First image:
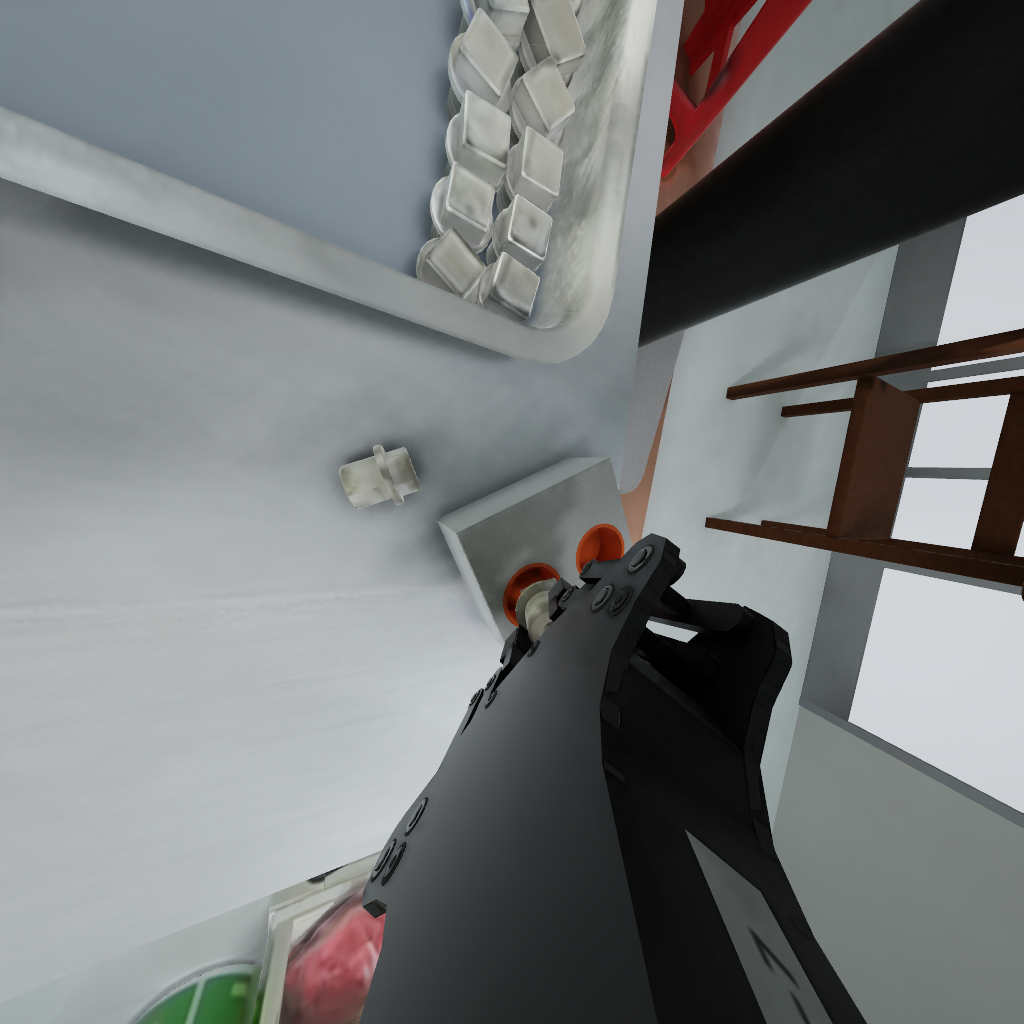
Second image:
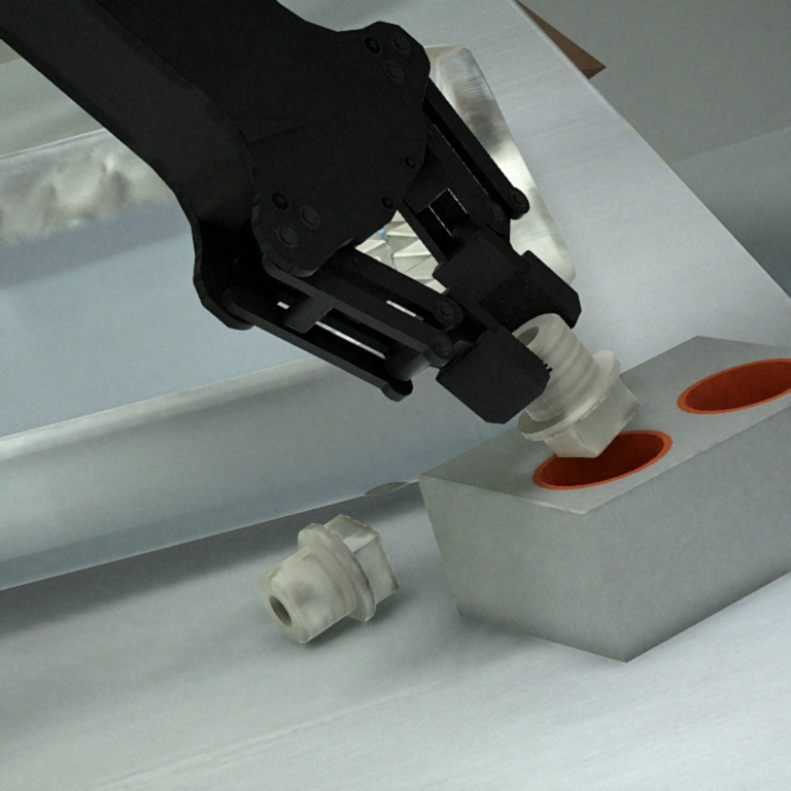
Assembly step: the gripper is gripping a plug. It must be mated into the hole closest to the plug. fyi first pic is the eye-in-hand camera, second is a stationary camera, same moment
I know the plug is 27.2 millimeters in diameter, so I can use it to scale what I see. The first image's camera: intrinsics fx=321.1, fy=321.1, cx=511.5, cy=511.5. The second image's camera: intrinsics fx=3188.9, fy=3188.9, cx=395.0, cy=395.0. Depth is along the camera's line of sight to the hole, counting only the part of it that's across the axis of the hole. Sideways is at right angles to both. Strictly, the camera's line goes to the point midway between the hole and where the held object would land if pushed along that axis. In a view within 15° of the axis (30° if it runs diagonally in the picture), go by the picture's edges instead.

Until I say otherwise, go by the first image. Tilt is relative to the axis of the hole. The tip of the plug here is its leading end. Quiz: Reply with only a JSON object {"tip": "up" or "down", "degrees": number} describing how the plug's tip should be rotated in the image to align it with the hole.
{"tip": "down", "degrees": 15}
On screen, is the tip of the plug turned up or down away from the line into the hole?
up
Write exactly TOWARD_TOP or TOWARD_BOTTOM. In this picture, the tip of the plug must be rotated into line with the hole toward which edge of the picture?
TOWARD_BOTTOM
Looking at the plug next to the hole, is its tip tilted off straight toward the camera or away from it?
Its tip is tilted off away from the camera.
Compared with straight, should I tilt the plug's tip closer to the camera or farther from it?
Closer to the camera.
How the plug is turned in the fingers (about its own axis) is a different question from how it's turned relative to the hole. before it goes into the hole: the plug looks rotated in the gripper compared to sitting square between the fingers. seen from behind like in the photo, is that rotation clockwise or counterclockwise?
clockwise
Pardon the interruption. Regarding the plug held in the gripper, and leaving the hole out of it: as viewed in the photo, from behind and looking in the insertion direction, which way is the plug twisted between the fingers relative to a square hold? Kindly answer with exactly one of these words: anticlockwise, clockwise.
clockwise
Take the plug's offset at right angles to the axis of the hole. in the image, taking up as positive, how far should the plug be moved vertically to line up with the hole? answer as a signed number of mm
-1 mm
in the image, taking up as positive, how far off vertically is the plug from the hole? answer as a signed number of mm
+1 mm
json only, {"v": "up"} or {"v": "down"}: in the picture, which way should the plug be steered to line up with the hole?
{"v": "down"}
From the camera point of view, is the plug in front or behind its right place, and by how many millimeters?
Behind, 1 mm
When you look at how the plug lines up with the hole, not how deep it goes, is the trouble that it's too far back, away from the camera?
Yes
